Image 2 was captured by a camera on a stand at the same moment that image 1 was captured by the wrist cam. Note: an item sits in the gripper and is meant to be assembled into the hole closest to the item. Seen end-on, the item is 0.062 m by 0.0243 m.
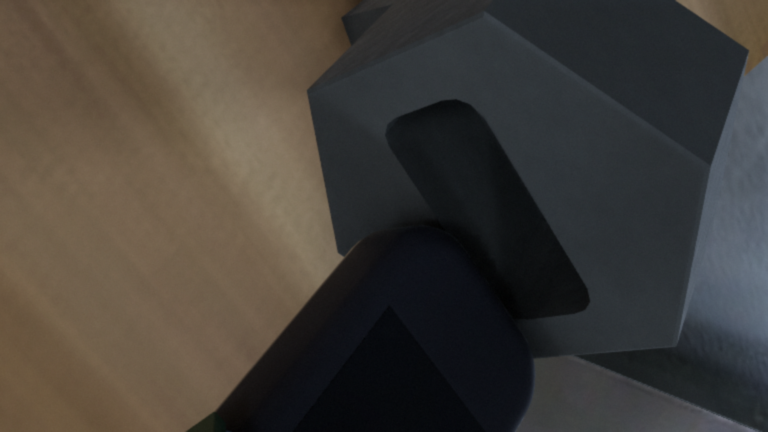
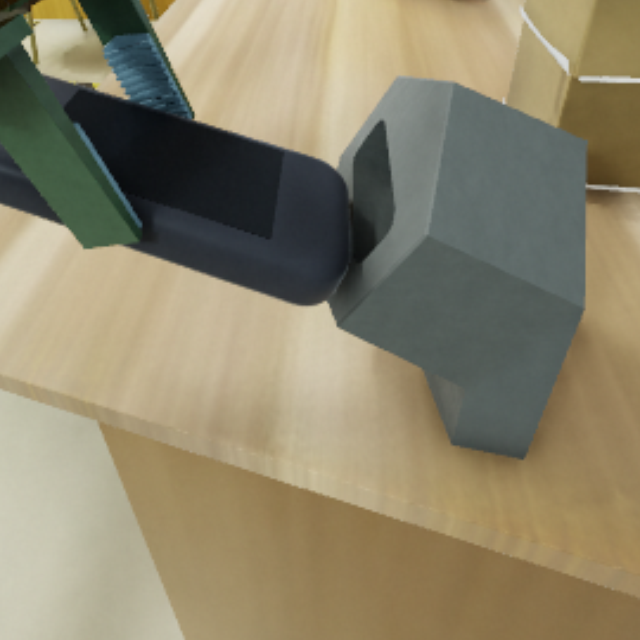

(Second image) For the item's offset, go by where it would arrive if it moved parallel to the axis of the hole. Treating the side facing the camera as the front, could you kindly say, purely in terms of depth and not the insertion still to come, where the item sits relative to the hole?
In front of it
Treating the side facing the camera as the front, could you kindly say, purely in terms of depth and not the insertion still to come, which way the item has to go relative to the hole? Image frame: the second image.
Toward the back
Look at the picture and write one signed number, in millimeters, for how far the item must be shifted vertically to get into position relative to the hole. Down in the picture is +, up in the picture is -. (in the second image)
-23 mm
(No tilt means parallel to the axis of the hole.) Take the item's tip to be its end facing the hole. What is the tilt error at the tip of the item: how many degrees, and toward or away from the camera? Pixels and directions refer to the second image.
4.8° toward the camera
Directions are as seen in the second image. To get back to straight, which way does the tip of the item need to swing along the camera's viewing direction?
Away from the camera
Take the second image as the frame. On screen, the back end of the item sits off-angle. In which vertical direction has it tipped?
Down
